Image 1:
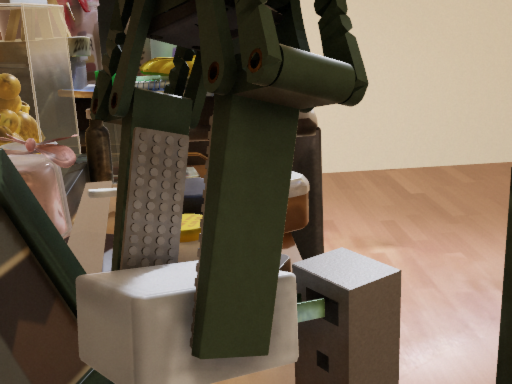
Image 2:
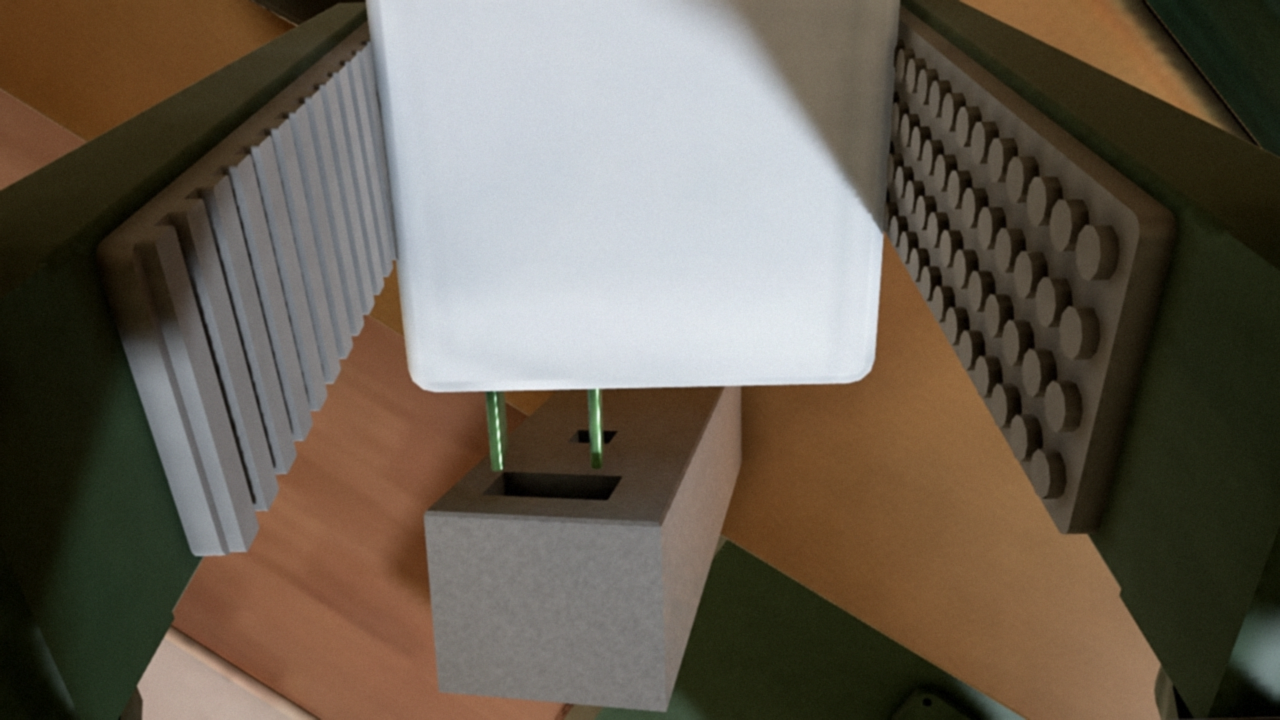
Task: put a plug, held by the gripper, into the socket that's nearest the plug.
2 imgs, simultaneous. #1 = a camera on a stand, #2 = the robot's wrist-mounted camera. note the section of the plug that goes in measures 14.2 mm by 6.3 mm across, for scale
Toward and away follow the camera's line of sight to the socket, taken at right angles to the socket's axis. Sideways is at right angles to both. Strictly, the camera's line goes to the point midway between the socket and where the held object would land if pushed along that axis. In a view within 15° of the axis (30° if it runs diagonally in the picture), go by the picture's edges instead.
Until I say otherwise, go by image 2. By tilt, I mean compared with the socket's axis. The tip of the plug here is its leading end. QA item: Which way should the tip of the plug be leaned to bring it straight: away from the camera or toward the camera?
The tip should be leaned 8° toward the camera.

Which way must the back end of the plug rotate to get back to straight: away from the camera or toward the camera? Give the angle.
Away from the camera, 8°

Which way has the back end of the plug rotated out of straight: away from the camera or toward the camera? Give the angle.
Toward the camera, 8°

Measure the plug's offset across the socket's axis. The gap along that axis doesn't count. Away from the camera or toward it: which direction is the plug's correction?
Away from the camera.

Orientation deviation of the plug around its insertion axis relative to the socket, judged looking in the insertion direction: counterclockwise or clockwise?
counterclockwise

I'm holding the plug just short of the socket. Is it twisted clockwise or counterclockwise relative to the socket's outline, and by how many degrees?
Counterclockwise, 12 degrees.
